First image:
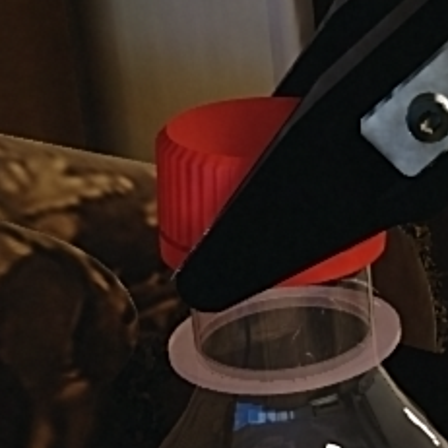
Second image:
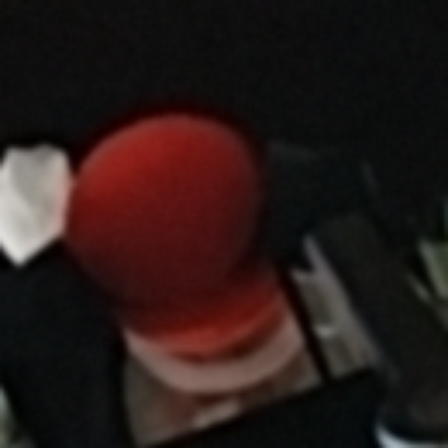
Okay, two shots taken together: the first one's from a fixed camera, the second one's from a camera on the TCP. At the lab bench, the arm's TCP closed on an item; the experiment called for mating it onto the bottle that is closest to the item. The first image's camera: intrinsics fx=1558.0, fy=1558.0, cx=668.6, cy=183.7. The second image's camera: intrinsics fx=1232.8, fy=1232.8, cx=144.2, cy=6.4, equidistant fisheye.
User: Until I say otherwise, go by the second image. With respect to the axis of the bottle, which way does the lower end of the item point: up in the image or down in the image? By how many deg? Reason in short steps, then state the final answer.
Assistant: Lower end at [194, 253]
10 mm back along its center line: [176, 227]
If it were straight, that would be at [174, 225]
The difference has a component of 3.1 px down in the image
At about 6.35 px/mm, that's 3.1 / 6.35 = 0.5 mm
Its top leans asin(0.5 / 10) = 3° that way, so its lower end points up in the image
So: up, 3 degrees
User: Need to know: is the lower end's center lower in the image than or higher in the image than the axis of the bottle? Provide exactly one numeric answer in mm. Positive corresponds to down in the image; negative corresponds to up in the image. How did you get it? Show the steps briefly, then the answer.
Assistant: Lower end at [194, 253], bottle at [216, 290]
Gap along the axis ≈ 13.3 mm
Pushed straight on, it lands at [218, 287]
Its miss has a component of 2.6 px up in the image
Scale that way ≈ 5.82 px/mm
Offset = 2.6 / 5.82 = 0.4 mm
So: -0.4
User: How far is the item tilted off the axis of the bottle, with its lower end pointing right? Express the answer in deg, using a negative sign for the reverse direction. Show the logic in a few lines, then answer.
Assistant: Lower end at [194, 253]
10 mm back along its center line: [176, 227]
If it were straight, that would be at [174, 225]
The difference has a component of 2.1 px right
At about 6.88 px/mm, that's 2.1 / 6.88 = 0.3 mm
Its top leans asin(0.3 / 10) = 2° that way, so its lower end points left
So: -2
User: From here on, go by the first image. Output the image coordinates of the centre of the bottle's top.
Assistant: [285, 330]
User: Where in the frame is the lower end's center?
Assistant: [274, 244]
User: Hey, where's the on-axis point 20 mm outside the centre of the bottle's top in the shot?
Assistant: [272, 201]
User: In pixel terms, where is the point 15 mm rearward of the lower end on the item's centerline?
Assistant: [270, 142]
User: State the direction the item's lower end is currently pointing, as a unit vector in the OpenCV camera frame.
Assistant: [-0.05, 0.94, 0.34]
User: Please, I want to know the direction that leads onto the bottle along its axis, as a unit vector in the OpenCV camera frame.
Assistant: [0.00, 0.93, 0.36]
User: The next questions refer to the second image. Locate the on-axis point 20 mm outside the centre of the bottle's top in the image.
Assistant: [179, 237]
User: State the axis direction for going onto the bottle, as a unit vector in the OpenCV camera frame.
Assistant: [0.32, 0.57, 0.76]
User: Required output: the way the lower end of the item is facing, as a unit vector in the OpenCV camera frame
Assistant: [0.29, 0.53, 0.80]
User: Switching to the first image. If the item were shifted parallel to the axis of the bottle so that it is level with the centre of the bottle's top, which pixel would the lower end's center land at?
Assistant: [283, 329]
